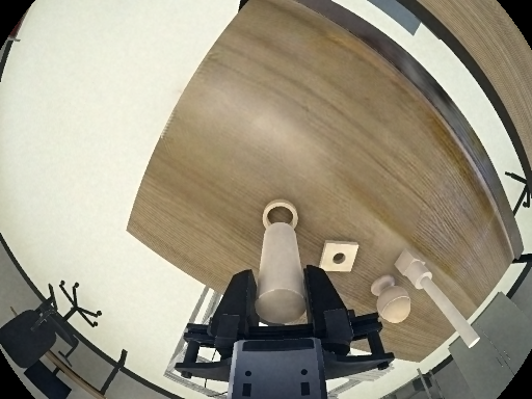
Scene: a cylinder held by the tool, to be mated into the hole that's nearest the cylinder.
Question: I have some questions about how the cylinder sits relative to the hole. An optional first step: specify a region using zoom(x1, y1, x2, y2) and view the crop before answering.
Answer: zoom(200, 150, 390, 340)
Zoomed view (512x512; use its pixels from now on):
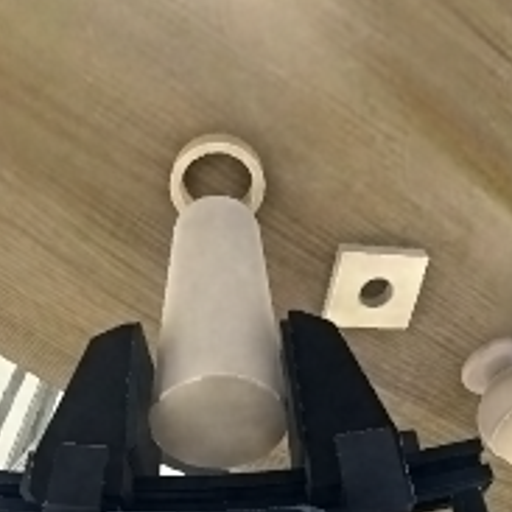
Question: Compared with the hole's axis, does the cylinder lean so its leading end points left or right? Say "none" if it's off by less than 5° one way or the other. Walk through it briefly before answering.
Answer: Leading end at (216, 234)
50 mm back along its center line: (218, 318)
If it were straight, that would be at (215, 317)
The difference has a component of 3.2 px right
At about 3.8 px/mm, that's 3.2 / 3.8 = 0.8 mm
Its rear end leans asin(0.8 / 50) = 1° that way, so its leading end points left
Answer: none
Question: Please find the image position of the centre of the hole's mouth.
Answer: (217, 188)
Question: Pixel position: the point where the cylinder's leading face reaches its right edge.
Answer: (259, 234)
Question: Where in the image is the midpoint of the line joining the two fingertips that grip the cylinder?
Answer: (217, 348)
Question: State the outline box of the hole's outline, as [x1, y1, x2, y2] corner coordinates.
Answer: [179, 152, 255, 222]
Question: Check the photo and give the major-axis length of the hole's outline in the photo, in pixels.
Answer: 76 px
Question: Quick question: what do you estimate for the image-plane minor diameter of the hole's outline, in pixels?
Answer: 70 px
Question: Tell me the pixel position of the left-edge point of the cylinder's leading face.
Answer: (174, 234)
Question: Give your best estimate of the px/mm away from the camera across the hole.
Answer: 2.2
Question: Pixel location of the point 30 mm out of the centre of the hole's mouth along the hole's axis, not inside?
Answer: (217, 217)
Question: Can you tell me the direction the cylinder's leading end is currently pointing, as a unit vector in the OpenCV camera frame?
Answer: [0.05, -0.28, 0.96]
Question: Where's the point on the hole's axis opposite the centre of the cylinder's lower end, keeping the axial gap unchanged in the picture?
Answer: (216, 244)
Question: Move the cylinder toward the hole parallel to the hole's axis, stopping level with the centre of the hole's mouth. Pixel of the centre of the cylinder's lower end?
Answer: (217, 179)
